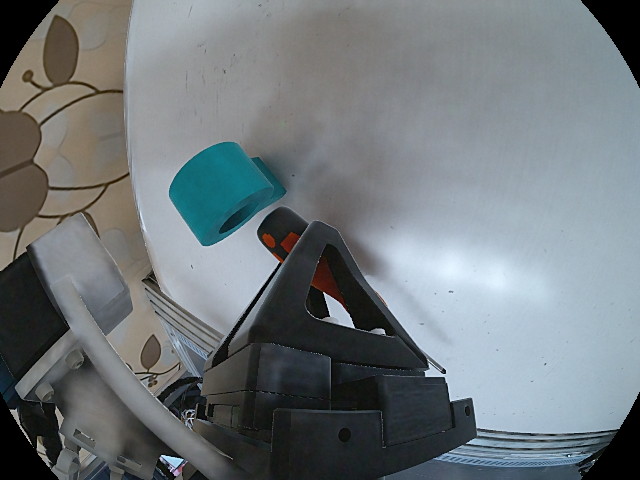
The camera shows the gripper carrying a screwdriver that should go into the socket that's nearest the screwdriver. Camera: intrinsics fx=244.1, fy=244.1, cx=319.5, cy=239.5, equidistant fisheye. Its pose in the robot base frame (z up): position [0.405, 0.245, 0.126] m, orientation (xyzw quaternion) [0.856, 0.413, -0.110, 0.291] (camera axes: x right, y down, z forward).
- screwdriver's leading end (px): [266, 216]
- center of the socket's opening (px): [238, 217]
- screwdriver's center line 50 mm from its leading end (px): [338, 281]
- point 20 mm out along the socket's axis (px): [263, 248]
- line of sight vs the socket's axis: 77°
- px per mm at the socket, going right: 2.0
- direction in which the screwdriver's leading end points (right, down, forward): [-0.74, -0.67, -0.06]
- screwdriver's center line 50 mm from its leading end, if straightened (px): [328, 291]
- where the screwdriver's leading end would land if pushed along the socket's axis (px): [256, 204]

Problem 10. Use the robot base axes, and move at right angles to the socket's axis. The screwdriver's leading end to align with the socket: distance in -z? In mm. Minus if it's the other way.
-9.7

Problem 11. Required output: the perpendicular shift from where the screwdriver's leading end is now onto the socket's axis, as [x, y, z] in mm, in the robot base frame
[0.0, -6.5, 9.7]

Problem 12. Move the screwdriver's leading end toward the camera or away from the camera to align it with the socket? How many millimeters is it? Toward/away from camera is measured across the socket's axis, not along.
Hard to tell from this view: somewhere between 9.0 mm toward and 1.0 mm away. A closer look or another angle would help.

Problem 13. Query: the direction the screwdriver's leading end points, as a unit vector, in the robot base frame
[-0.99, -0.11, 0.09]

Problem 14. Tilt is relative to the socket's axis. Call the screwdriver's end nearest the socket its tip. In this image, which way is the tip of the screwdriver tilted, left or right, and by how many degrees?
Left, 8 degrees

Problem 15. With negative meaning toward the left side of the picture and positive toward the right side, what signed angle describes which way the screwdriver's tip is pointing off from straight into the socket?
-8°

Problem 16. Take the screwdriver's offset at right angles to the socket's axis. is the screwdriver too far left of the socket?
no

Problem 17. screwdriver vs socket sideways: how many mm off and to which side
11.5 mm, right
